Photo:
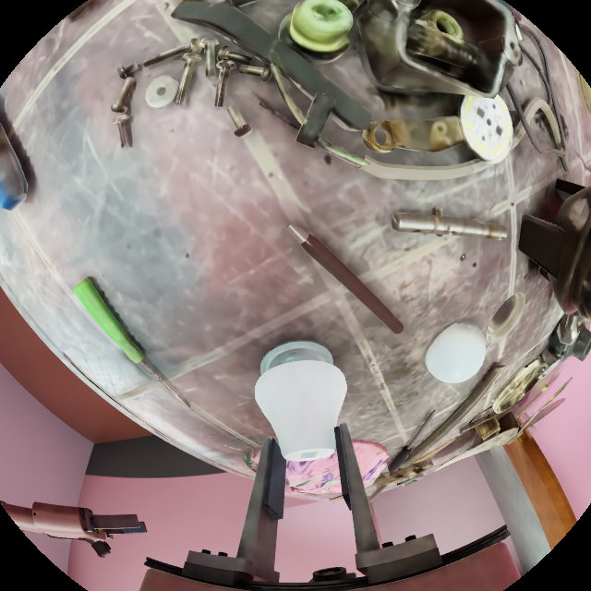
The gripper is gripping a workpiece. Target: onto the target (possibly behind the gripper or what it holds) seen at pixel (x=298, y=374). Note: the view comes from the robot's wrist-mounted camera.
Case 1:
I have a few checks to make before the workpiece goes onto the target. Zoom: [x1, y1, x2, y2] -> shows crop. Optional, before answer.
[210, 300, 390, 480]
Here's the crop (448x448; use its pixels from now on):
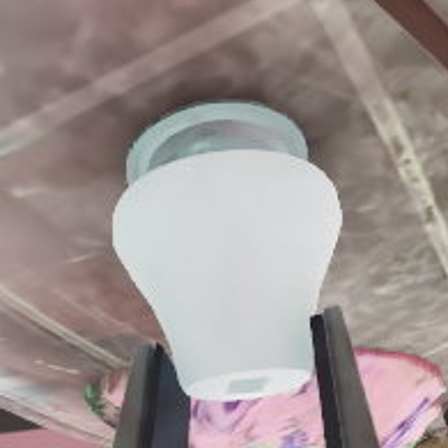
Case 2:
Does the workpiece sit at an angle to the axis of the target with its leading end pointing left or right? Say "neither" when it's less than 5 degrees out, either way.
neither
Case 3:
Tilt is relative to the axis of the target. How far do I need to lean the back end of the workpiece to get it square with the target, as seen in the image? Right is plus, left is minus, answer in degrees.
2.1°
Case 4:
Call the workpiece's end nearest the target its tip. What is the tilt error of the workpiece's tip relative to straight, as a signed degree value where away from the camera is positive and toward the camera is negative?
-7.3°
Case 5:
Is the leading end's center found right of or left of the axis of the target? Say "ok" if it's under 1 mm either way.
ok
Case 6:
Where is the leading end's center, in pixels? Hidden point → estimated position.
(225,212)
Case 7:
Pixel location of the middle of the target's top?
(220,184)
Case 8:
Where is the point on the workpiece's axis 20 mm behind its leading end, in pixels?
(234,281)
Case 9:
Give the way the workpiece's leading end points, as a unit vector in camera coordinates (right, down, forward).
[-0.10, -0.63, 0.77]
